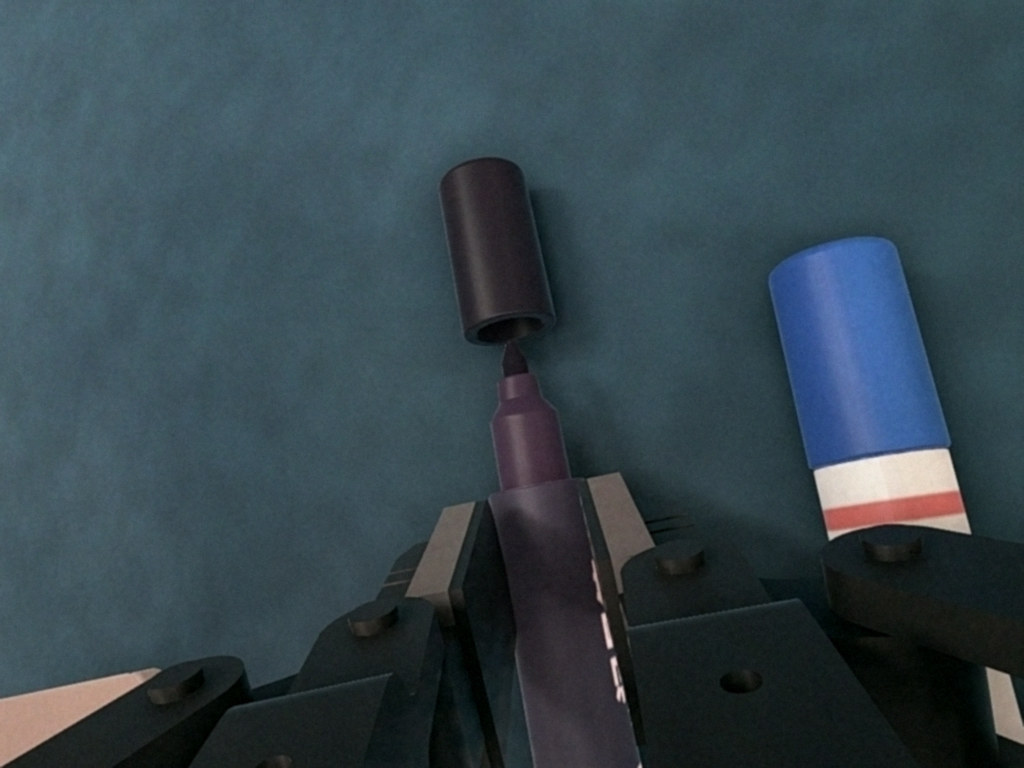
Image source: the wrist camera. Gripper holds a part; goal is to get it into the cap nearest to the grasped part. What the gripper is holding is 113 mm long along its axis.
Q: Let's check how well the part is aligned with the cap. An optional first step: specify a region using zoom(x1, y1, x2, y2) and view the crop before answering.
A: zoom(390, 260, 650, 520)
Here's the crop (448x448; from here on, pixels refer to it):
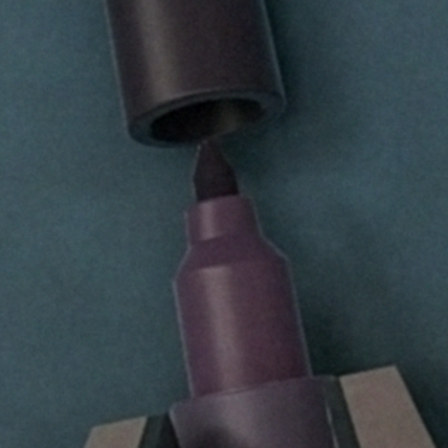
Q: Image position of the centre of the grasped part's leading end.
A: (207, 142)
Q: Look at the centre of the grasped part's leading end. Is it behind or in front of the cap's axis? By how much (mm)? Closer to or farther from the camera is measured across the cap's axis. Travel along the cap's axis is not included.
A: in front, 7.8 mm
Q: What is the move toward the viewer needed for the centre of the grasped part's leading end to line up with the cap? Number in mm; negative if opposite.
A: -7.8
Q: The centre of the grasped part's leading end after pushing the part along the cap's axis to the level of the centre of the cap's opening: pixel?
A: (198, 97)
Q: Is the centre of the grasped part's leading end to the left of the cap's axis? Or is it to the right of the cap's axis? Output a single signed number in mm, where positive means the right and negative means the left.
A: -0.3
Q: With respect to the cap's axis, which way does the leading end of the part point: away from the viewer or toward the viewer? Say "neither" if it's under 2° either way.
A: toward
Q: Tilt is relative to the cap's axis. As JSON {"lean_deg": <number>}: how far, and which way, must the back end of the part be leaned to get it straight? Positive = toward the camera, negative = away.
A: {"lean_deg": 4}
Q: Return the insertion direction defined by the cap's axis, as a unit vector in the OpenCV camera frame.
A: [-0.18, -0.95, 0.26]
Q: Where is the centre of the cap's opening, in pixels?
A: (206, 121)
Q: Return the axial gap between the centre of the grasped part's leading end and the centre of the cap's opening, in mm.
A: 4.9 mm
